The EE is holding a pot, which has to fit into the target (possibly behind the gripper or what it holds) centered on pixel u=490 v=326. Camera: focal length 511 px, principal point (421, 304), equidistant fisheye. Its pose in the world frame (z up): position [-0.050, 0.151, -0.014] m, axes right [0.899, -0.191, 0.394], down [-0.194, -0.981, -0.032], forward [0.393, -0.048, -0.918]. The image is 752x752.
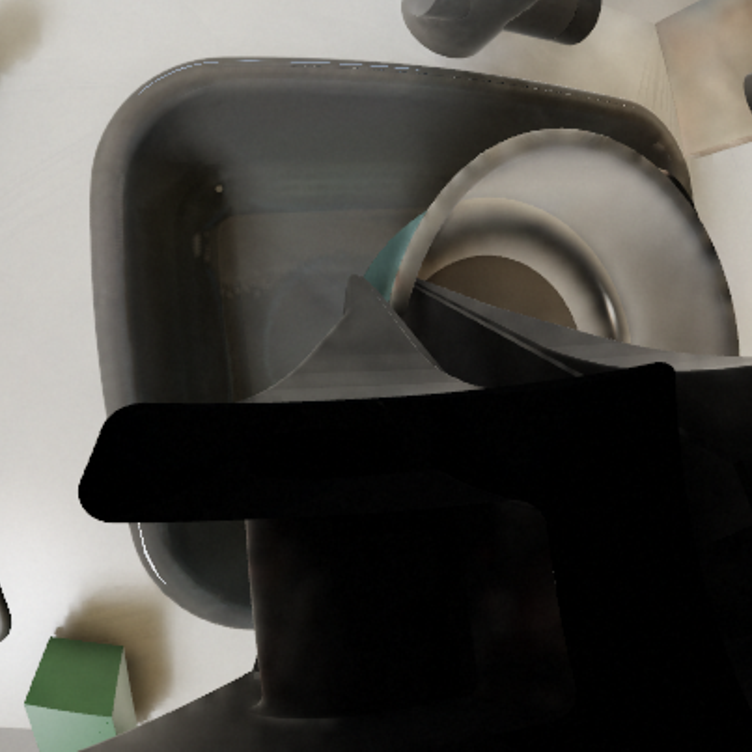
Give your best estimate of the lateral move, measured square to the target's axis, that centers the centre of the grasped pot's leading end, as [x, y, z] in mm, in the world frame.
[3.4, 15.1, 0.0]

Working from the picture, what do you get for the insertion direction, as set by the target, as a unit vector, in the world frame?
[0.00, 0.00, -1.00]

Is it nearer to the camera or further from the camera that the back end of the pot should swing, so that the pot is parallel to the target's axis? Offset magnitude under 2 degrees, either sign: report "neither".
Nearer

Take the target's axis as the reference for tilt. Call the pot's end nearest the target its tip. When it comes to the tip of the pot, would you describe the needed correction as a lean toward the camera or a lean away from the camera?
Away

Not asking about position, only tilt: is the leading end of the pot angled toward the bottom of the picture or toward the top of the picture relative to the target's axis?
Down

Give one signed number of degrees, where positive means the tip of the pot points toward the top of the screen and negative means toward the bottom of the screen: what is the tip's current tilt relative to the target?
-4.2

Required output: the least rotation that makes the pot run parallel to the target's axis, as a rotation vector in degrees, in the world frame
[3, -4, 0]

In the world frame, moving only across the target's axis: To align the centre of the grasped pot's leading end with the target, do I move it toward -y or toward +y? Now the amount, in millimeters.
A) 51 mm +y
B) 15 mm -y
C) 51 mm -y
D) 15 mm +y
D

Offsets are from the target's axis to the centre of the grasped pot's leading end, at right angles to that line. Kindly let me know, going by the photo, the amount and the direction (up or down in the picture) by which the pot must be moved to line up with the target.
Up, 15 mm

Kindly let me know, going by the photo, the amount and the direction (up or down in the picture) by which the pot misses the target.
Down, 15 mm

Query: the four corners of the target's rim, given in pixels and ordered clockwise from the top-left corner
(117, 77), (672, 120), (700, 471), (183, 633)

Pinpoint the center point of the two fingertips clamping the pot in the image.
(374, 289)

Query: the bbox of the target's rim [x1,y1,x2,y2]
[117, 77, 700, 633]

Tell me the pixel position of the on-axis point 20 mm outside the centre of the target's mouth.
(525, 326)

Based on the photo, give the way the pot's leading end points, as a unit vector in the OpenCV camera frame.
[-0.44, 0.10, 0.89]

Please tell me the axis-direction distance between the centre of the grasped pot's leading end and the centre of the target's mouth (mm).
5 mm

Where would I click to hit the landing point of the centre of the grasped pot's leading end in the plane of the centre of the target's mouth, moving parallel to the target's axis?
(489, 373)

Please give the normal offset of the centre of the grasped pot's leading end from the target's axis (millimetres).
15 mm
